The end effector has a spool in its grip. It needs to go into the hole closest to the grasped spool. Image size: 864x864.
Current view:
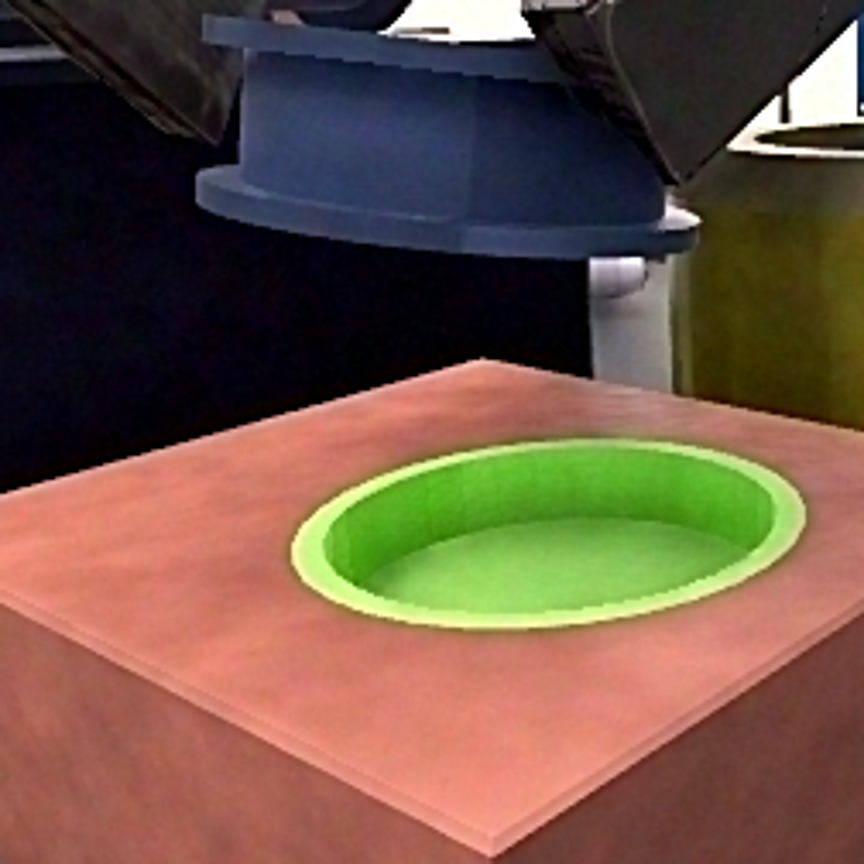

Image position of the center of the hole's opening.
[554, 516]

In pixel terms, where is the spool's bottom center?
[456, 218]

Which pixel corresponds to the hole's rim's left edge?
[323, 537]

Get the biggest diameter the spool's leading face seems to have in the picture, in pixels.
501 px

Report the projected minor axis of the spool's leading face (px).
59 px

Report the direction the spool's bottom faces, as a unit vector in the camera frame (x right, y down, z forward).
[-0.11, 0.98, 0.19]

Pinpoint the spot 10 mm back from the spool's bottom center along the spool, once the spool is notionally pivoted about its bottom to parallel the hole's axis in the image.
[447, 96]

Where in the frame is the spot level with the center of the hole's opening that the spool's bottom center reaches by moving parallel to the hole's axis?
[483, 564]

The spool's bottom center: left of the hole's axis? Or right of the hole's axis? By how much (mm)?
left, 6.8 mm

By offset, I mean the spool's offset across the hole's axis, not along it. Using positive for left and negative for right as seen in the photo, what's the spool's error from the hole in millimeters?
+6.8 mm

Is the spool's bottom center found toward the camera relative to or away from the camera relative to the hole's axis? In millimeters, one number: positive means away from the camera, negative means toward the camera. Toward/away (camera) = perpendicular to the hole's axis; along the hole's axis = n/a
-10.3

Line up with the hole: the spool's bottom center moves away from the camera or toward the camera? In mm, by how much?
away, 10.3 mm

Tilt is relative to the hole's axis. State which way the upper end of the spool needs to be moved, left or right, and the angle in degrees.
Left, 8 degrees

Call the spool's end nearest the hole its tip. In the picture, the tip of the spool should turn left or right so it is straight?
right
